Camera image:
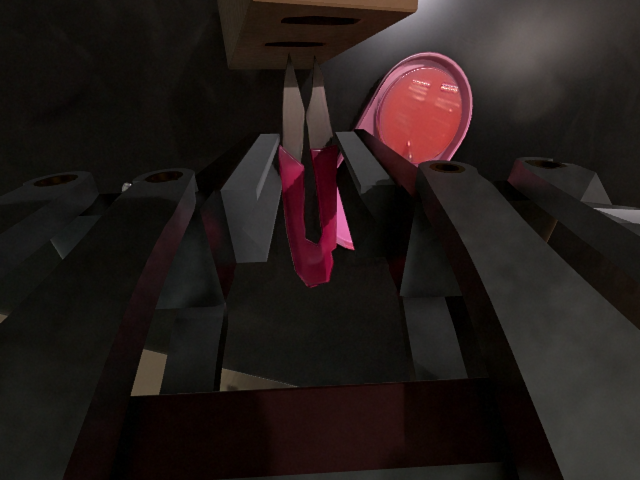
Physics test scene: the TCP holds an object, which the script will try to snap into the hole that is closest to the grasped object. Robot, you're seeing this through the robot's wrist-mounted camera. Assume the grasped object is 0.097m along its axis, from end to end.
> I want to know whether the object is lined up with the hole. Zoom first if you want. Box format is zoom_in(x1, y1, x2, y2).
zoom_in(190, 20, 440, 270)
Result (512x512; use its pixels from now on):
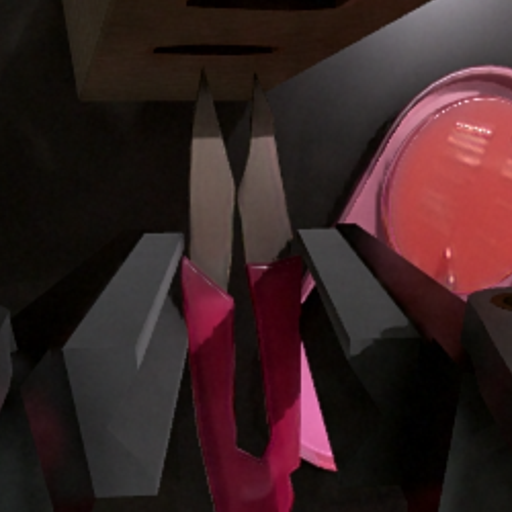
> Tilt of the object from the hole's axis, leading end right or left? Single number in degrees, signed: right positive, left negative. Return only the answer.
0
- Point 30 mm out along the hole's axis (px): (231,233)
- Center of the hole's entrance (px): (217,49)
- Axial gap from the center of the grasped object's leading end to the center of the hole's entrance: 3.0 mm
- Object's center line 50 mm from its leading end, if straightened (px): (248,350)
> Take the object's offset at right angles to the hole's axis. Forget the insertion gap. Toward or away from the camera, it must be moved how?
Away from the camera
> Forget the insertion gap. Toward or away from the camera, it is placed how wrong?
Too much toward the camera
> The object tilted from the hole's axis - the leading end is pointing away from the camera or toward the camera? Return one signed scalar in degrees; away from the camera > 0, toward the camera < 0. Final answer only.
0
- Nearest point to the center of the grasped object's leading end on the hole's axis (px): (219,70)
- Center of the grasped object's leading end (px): (228,66)
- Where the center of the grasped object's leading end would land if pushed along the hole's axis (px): (227,45)
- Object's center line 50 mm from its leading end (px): (246,350)
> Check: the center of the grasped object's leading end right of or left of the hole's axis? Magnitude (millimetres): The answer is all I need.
Right, 1.7 mm
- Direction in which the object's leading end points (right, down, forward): [-0.05, -0.92, -0.40]
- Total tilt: 1°
